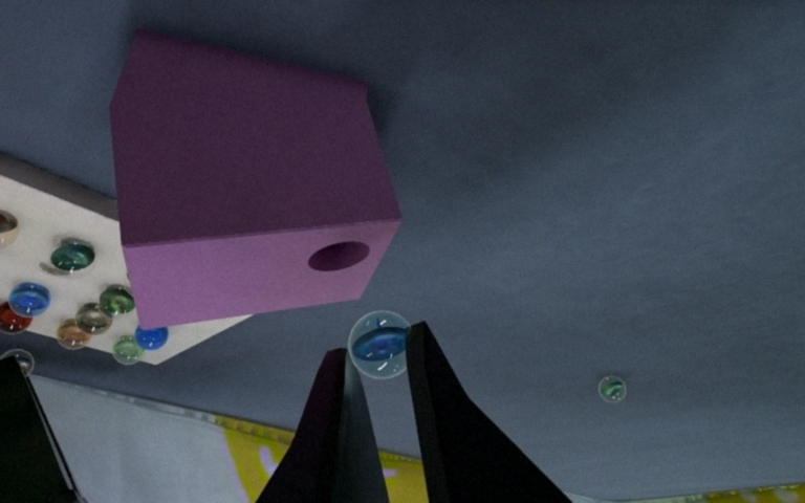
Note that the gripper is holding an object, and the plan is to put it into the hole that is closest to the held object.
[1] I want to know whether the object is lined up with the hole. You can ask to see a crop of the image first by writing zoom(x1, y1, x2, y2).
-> zoom(240, 210, 510, 480)
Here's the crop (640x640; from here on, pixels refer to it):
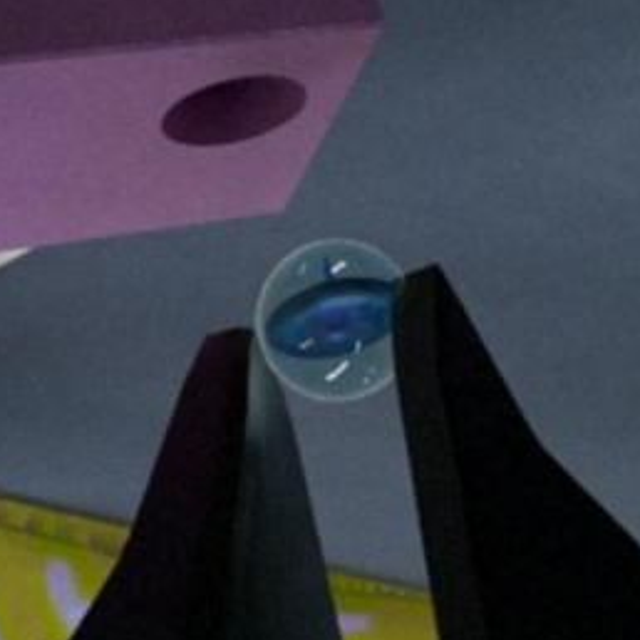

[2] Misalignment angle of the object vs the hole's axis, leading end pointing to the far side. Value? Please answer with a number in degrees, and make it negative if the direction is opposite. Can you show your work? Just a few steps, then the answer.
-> If it were straight, the object would be seen about 72° from end-on
It's seen about 56° from end-on
Its tail end leans 72 - 56 = 16° to the near side, so its leading end points to the far side
Answer: 16

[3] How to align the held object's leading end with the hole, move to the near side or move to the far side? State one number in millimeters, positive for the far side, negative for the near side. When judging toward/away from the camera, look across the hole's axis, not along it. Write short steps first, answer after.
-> Leading end at (319, 255), hole at (234, 112)
Gap along the axis ≈ 17.4 mm
Pushed straight in, it lands at (275, 87)
Its miss has a component of 14.1 px to the near side
Scale that way ≈ 4.39 px/mm
Offset = 14.1 / 4.39 = 3.2 mm
Answer: 3.2
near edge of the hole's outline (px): (225, 80)
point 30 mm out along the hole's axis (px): (309, 410)
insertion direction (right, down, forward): [-0.26, -0.88, 0.40]
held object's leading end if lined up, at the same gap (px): (276, 278)
